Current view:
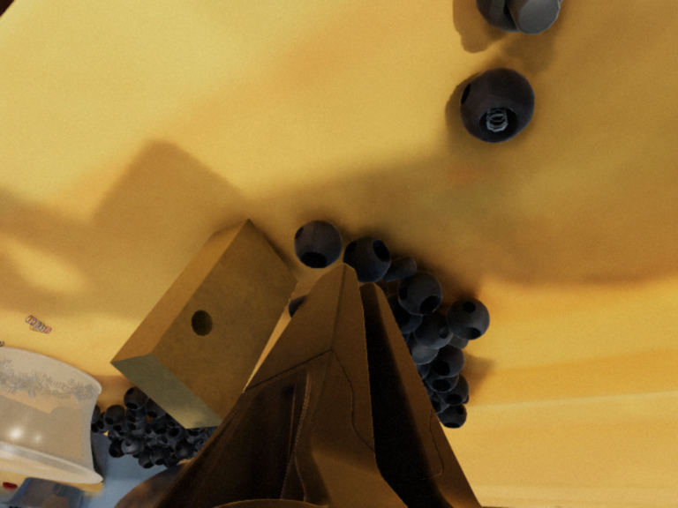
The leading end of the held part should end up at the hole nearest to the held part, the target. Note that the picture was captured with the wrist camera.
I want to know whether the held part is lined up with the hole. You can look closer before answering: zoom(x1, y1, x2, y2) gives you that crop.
zoom(140, 260, 320, 440)
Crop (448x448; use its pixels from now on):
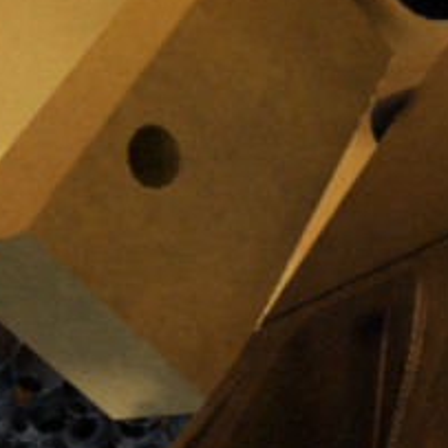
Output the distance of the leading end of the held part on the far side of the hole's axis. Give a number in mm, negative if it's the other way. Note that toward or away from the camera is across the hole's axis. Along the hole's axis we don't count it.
3.7
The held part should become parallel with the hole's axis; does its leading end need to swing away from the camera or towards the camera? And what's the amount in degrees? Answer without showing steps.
4° away
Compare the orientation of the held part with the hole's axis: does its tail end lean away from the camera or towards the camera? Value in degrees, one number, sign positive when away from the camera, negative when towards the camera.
4
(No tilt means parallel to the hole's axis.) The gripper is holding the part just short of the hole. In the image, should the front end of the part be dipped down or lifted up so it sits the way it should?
up
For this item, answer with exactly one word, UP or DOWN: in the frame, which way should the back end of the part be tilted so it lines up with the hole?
DOWN
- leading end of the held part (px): [389, 129]
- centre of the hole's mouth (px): [154, 156]
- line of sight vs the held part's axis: 55°
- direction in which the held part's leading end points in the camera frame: [-0.82, 0.34, 0.46]
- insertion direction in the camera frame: [-0.81, 0.25, 0.52]
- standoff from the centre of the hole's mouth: 35.3 mm
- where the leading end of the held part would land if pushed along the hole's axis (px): [182, 178]
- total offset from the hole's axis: 5.3 mm
